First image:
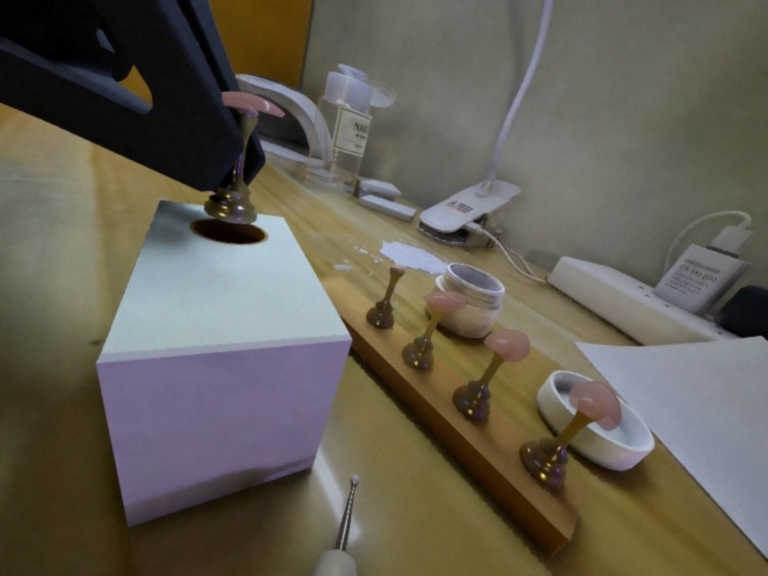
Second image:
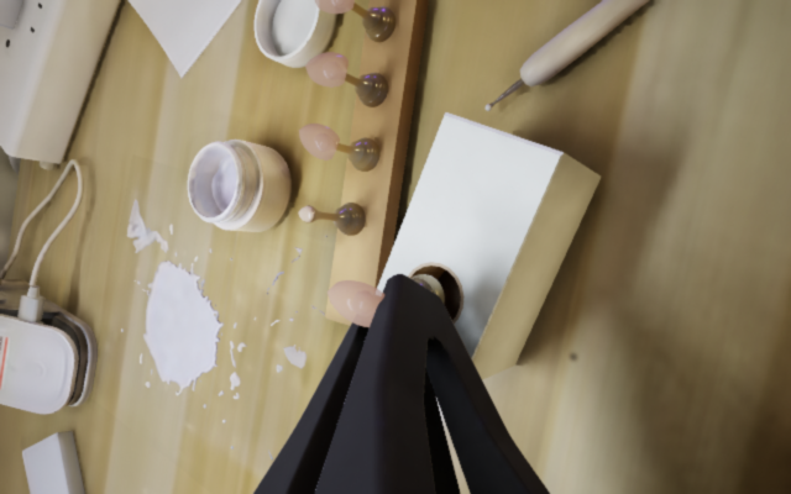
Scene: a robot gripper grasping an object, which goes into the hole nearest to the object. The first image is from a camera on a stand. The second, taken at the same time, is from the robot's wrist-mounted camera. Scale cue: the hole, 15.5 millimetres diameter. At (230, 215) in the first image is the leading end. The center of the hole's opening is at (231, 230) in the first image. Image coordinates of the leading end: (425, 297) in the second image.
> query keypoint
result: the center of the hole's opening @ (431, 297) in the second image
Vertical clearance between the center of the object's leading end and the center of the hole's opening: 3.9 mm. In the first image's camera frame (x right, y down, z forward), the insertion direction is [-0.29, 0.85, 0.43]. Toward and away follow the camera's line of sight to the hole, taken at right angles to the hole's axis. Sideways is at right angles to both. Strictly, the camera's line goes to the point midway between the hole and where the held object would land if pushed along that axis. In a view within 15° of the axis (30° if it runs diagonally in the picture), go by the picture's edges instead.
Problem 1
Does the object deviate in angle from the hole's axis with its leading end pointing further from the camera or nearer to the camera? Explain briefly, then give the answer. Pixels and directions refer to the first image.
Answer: If it were straight, the object would be seen about 71° from end-on
It's seen about 73° from end-on
Its tail end leans 73 - 71 = 2° further from the camera, so its leading end points nearer to the camera
Answer: nearer
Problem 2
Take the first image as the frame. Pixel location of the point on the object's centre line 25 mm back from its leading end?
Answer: (246, 100)
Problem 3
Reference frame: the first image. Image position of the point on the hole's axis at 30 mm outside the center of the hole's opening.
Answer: (240, 91)
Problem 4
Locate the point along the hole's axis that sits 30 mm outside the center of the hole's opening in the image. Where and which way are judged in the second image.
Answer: (359, 305)
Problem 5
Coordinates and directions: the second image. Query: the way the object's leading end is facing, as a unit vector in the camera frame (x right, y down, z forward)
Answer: [0.60, 0.02, 0.80]
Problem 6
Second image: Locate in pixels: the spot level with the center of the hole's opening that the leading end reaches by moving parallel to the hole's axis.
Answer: (433, 297)
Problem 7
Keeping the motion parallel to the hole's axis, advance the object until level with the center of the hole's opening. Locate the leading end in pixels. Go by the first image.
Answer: (230, 230)
